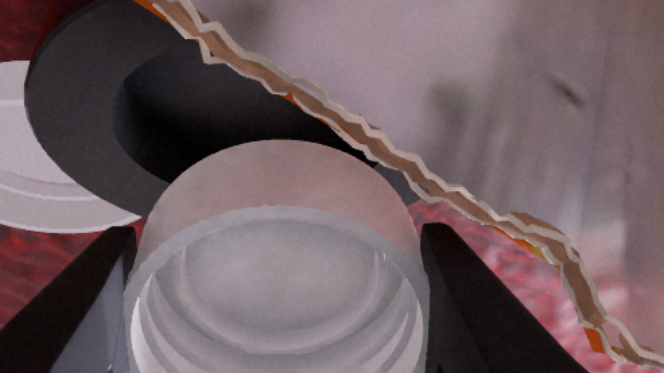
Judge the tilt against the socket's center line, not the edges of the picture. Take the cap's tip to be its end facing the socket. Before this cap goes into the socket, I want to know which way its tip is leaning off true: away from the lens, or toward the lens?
Away from the lens
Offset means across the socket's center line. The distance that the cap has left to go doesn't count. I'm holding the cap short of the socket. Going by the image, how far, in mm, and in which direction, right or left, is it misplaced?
4 mm, right
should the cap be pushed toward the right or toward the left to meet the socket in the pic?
toward the left
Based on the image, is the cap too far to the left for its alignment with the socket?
No
